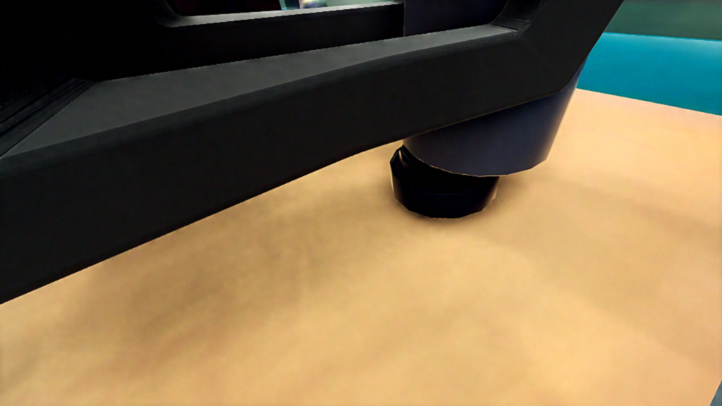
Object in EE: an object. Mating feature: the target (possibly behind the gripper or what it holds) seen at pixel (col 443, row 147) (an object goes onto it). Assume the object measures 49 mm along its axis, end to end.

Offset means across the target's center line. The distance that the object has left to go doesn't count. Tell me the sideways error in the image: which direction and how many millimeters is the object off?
Right, 6 mm
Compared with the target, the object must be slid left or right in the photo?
Left
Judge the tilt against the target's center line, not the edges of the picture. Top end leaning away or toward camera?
away
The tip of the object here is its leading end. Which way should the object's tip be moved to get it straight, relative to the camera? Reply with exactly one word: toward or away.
away
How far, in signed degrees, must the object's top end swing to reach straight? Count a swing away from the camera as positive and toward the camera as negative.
-2°
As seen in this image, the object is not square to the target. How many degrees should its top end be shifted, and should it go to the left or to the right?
3 degrees, to the left
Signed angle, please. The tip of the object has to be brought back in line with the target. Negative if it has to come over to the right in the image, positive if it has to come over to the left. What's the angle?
-3°
